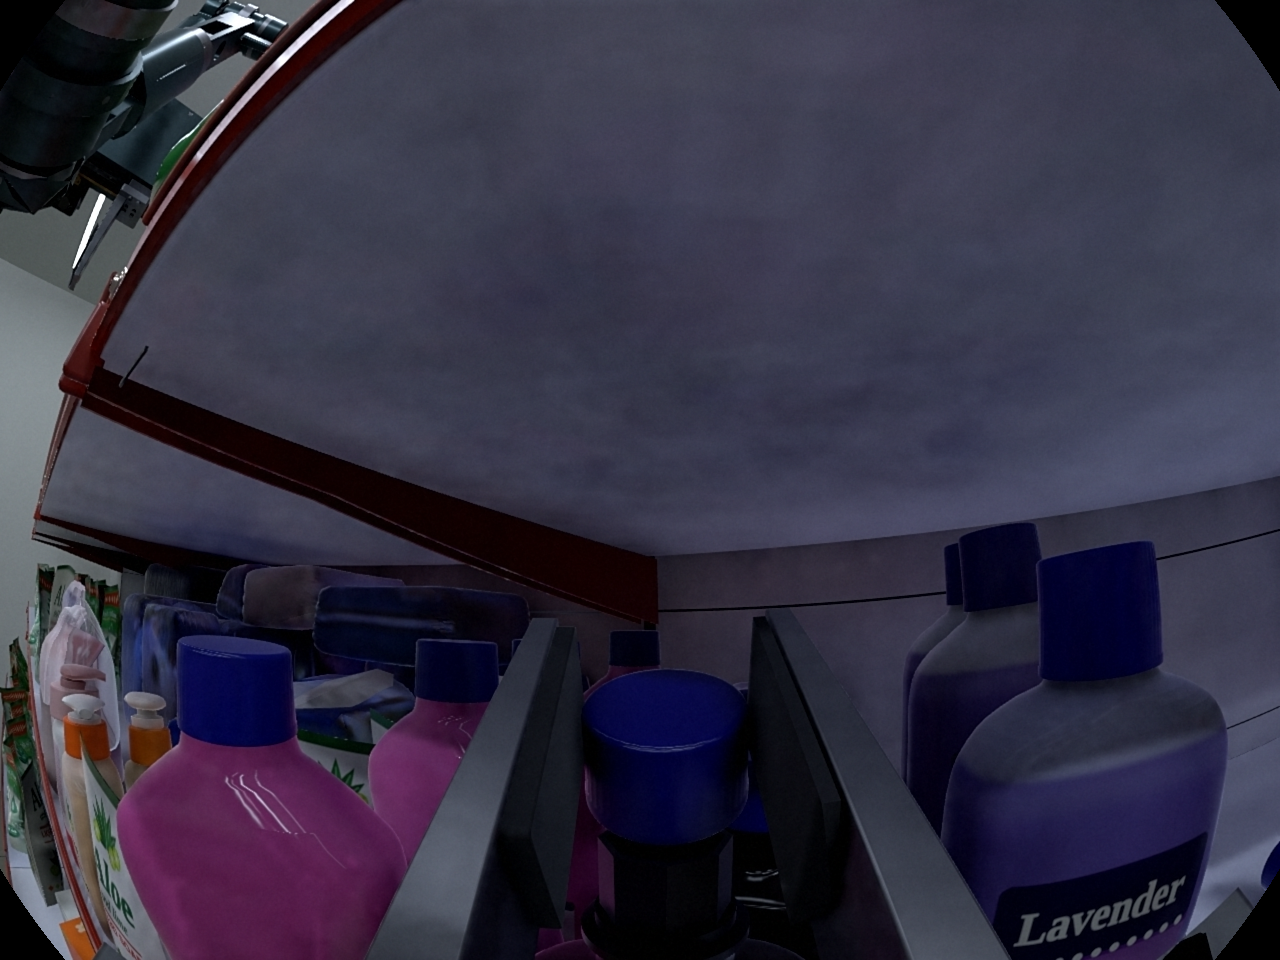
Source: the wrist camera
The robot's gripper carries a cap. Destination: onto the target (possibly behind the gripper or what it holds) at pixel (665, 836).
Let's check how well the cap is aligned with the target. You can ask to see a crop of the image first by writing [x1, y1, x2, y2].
[500, 660, 800, 960]
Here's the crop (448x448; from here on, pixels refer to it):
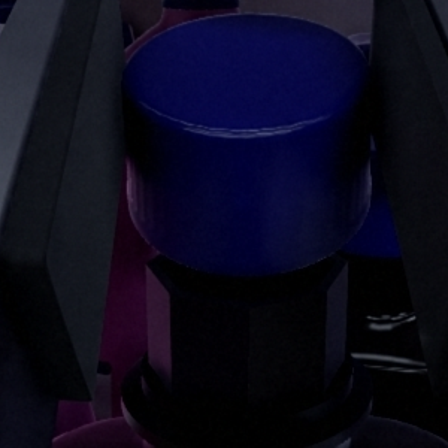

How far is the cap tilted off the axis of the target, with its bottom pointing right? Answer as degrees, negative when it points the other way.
+1

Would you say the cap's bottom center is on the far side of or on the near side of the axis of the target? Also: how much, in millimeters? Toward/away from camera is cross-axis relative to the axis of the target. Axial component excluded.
4.2 mm to the far side

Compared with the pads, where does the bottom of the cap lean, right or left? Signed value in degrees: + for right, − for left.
0

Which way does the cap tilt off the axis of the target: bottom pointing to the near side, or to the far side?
Far side

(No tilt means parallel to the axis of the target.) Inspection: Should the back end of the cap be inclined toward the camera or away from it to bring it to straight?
The back end should be inclined 21° away from the camera.
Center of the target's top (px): (247, 264)
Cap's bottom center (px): (249, 195)
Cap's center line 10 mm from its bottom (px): (248, 130)
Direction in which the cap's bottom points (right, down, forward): [0.04, 0.99, 0.10]
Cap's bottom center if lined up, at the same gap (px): (247, 206)
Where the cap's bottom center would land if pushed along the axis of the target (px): (249, 250)
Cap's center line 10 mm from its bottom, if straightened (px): (249, 117)
